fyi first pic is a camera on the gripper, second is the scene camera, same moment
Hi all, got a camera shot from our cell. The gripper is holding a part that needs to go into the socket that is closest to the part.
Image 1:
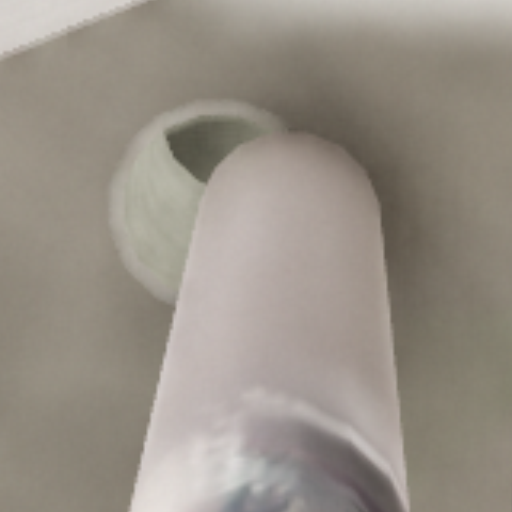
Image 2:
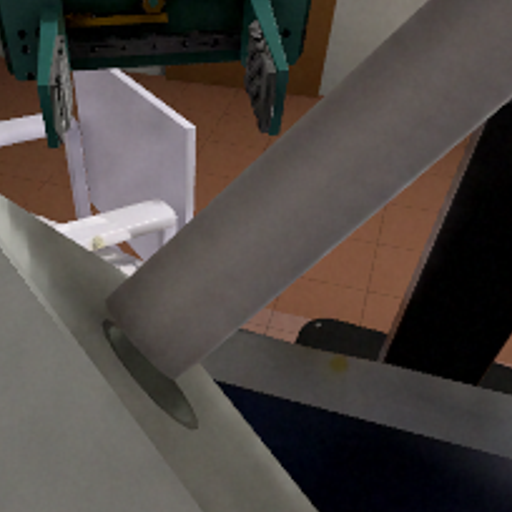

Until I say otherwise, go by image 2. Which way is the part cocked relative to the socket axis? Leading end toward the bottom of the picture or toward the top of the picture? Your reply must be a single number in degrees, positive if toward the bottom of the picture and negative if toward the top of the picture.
0
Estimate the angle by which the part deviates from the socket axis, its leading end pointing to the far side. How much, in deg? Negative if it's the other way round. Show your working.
Leading end at [142, 338]
50 mm back along its center line: [434, 80]
If it were straight, that would be at [436, 79]
The difference has a component of 2.2 px to the far side
At about 4.0 px/mm, that's 2.2 / 4.0 = 0.6 mm
Its tail end leans asin(0.6 / 50) = 1° that way, so its leading end points to the near side
Final answer: -1
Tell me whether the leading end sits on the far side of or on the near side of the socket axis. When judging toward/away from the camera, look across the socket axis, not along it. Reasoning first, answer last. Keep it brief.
Image 2: leading end at [142, 338], socket at [151, 373]
Image 1: leading end at [289, 219], socket at [219, 209]
Let g be the gap along the axis, d the offset away from image 2's camera, and s the offset downward in image 2
s ≈ -4.6 mm
In image 2 it looks 2.3 mm out along the axis: 0.98 g + 0.21 d + 0.01 s = 2.3
In image 1 it looks 6.2 mm across the axis (right is positive): 0.78 d - 0.63 s = 6.2
Solving: g = 1.5 mm, d = 4.2 mm
Final answer: far side
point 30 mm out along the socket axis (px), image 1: [194, 315]
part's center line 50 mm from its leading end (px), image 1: [275, 433]
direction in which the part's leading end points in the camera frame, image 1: [0.02, -0.23, 0.97]
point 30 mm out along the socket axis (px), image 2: [326, 223]
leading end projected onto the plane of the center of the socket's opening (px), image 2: [135, 345]
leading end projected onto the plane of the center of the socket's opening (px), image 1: [289, 214]
